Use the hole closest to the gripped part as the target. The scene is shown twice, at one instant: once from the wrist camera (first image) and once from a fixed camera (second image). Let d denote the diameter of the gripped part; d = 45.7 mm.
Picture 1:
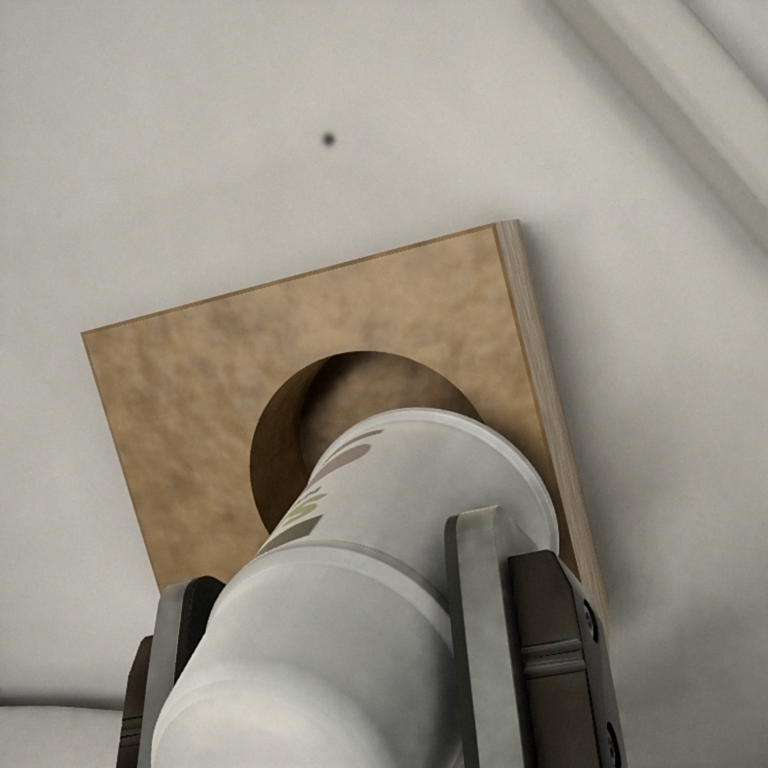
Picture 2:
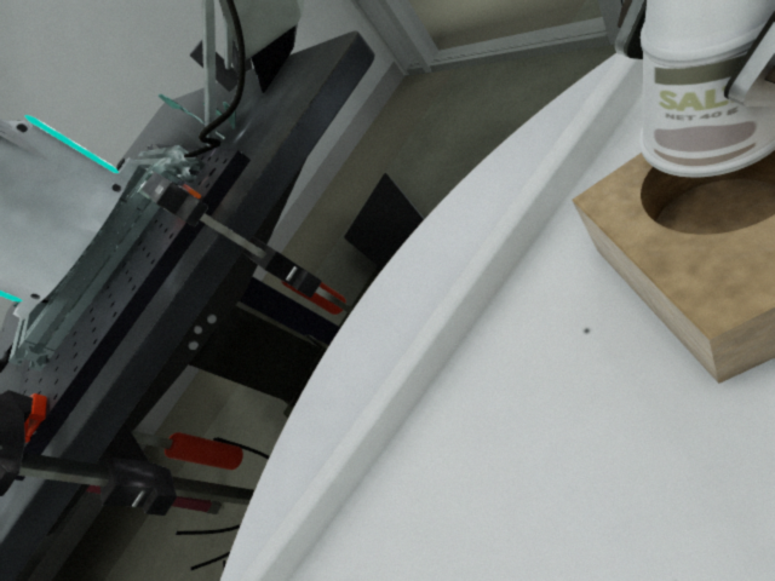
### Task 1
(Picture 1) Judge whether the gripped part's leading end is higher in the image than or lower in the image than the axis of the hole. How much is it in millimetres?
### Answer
4.8 mm lower
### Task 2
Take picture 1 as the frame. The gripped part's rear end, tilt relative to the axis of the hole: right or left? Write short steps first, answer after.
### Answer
Leading end at x=428, y=531
50 mm back along its center line: x=329, y=691
If it were straight, that would be at x=351, y=670
The difference has a component of 22.8 px left
At about 7.81 px/mm, that's 22.8 / 7.81 = 2.9 mm
Its rear end leans asin(2.9 / 50) = 3° that way, so its leading end points right
=> left
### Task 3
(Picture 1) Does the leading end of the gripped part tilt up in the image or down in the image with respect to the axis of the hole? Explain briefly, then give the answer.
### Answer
Leading end at x=428, y=531
50 mm back along its center line: x=329, y=691
If it were straight, that would be at x=351, y=670
The difference has a component of 24.2 px down in the image
At about 7.4 px/mm, that's 24.2 / 7.4 = 3.3 mm
Its rear end leans asin(3.3 / 50) = 4° that way, so its leading end points up in the image
=> up
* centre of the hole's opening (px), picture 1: x=370, y=478
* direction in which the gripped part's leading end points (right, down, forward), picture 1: [0.29, -0.25, 0.92]
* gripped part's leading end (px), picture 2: x=710, y=128
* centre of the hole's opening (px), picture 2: x=715, y=180
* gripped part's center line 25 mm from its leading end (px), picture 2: x=712, y=75
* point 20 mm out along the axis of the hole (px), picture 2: x=711, y=143
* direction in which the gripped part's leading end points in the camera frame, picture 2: [0.55, 0.44, 0.71]
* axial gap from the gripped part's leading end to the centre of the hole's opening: 12.7 mm
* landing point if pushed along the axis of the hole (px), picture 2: x=713, y=152
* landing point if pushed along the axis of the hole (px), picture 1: x=440, y=508
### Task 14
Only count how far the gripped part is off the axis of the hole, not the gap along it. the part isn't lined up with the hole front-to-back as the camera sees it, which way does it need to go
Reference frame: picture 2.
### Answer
forward, toward the camera
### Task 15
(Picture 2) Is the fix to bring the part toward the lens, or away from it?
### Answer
Toward the lens, 14.6 mm.
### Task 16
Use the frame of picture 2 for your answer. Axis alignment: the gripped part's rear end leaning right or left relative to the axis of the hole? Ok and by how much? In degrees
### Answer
5° right
